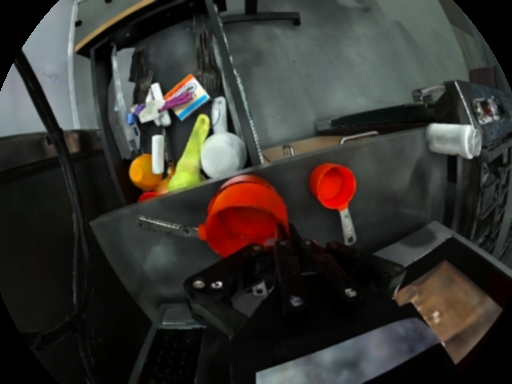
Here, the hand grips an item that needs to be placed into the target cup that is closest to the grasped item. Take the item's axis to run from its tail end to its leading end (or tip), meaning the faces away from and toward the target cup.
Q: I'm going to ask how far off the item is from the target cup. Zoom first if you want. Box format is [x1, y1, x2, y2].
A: [150, 100, 340, 290]
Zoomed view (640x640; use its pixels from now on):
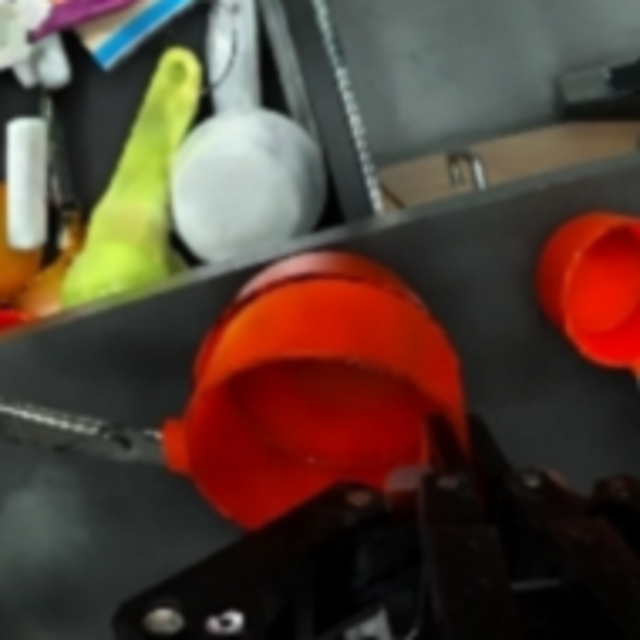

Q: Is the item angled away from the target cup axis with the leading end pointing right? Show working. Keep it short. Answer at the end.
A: Leading end at (336,382)
30 mm back along its center line: (324,456)
If it were straight, that would be at (338,427)
The difference has a component of 14.2 px left
At about 4.0 px/mm, that's 14.2 / 4.0 = 3.6 mm
Its tail end leans asin(3.6 / 30) = 7° that way, so its leading end points right
Answer: Yes

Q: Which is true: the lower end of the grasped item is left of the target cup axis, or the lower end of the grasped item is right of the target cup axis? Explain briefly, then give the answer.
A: Leading end at (336,382), target cup at (326,406)
Gap along the axis ≈ 15.6 mm
Pushed straight in, it lands at (335,363)
Its miss has a component of 9.7 px right
Scale that way ≈ 3.16 px/mm
Offset = 9.7 / 3.16 = 3.1 mm
Answer: Right

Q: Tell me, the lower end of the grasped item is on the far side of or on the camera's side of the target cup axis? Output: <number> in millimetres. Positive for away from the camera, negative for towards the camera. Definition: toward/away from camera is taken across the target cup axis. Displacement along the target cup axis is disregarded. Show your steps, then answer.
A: Leading end at (336,382), target cup at (326,406)
Gap along the axis ≈ 15.6 mm
Pushed straight in, it lands at (335,363)
Its miss has a component of 43.3 px towards the camera
Scale that way ≈ 2.92 px/mm
Offset = 43.3 / 2.92 = 14.8 mm
Answer: -14.8

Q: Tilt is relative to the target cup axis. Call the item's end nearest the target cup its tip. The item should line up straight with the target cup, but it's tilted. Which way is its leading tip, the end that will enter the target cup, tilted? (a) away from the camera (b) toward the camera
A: b

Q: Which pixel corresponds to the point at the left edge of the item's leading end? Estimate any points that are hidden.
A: (219,374)

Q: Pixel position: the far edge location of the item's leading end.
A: (341,464)

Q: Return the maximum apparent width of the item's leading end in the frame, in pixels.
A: 241

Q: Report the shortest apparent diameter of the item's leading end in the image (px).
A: 185

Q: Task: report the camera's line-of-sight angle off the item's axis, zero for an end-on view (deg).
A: 40

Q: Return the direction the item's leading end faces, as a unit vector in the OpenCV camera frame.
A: [0.08, -0.55, 0.83]

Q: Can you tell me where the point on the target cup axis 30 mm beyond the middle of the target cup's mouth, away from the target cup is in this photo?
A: (327,451)

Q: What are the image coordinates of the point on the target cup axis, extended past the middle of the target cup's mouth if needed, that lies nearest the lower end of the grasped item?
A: (326,428)
